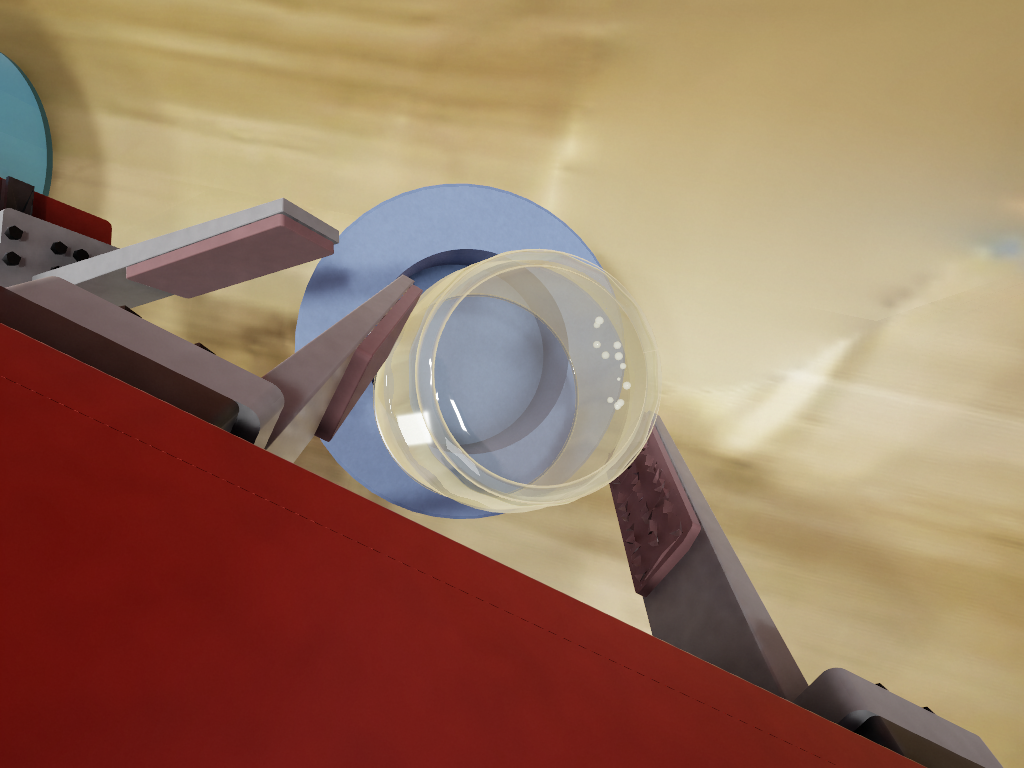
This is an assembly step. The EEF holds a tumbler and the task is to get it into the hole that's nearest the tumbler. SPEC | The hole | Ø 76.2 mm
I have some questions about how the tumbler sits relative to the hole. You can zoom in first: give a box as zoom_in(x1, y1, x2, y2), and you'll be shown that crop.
zoom_in(220, 100, 750, 630)
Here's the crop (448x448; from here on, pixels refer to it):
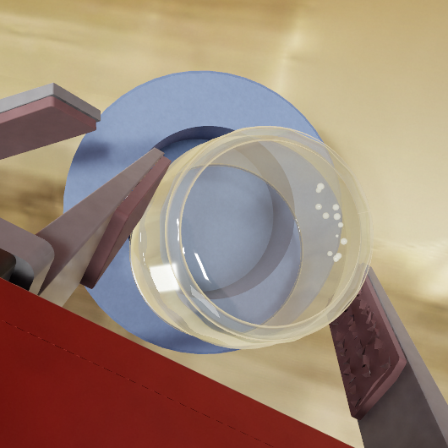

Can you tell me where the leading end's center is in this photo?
(219, 250)

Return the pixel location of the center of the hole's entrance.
(213, 212)

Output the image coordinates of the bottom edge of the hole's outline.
(213, 299)

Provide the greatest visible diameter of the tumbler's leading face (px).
176 px

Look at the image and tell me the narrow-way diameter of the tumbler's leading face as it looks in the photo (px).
172 px

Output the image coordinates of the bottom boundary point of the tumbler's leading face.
(220, 339)

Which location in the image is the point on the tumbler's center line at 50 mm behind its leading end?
(246, 241)

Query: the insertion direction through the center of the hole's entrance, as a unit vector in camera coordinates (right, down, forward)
[-0.26, -0.01, 0.96]

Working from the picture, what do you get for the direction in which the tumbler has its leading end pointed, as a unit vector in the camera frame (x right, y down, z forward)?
[-0.23, 0.08, 0.97]

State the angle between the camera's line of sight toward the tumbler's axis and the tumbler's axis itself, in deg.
10 degrees

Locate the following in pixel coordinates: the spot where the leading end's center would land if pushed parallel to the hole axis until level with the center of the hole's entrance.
(214, 249)

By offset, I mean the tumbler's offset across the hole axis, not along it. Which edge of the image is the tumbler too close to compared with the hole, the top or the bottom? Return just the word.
bottom

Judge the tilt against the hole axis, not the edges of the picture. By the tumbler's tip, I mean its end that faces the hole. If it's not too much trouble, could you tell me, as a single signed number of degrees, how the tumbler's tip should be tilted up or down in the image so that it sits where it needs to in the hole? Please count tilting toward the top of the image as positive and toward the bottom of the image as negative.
+5°

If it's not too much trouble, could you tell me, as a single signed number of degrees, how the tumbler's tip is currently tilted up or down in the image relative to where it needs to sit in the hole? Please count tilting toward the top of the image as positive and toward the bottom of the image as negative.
-5°

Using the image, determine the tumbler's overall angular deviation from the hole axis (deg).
5 degrees

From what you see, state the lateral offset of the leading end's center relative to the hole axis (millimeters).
16.1 mm
